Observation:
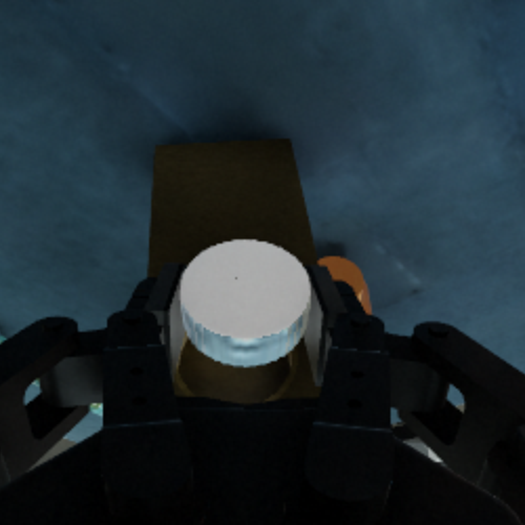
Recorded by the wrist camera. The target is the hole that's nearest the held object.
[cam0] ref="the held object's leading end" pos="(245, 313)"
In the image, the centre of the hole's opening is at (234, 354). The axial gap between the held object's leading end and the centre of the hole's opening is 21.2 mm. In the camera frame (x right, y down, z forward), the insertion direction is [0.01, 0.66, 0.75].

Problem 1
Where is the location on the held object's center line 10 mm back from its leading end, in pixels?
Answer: (245, 293)
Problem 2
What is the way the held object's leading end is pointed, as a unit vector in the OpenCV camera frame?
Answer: [0.01, 0.74, 0.67]
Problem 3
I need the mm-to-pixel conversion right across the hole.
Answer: 2.9
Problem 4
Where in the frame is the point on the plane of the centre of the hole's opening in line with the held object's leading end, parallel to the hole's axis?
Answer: (244, 343)
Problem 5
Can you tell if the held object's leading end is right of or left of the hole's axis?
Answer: Right
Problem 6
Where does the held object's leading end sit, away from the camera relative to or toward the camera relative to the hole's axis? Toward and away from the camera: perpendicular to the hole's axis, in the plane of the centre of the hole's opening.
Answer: Away
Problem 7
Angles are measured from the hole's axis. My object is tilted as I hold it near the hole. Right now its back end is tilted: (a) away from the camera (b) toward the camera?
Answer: a
